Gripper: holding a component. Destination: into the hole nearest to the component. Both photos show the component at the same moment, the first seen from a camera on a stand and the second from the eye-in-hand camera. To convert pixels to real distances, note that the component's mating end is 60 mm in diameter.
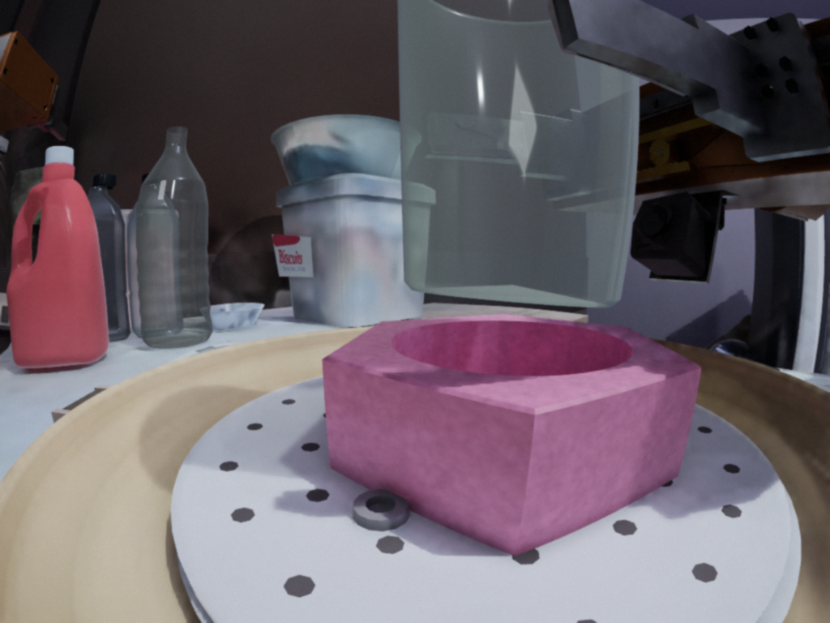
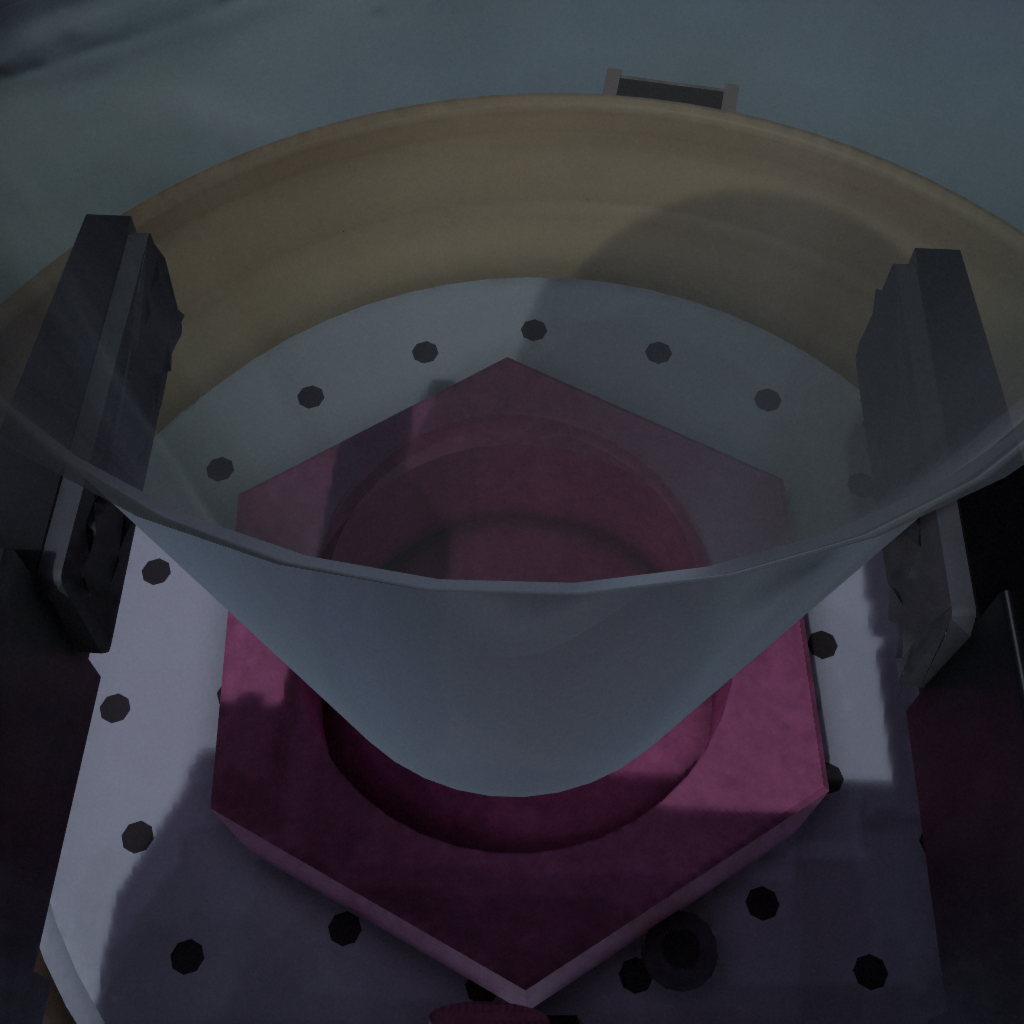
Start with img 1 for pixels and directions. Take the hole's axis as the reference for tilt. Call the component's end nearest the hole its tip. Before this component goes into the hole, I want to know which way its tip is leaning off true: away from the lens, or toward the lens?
Toward the lens
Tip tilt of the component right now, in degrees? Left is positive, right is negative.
+3°
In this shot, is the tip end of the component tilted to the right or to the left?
It's tilted to the left.
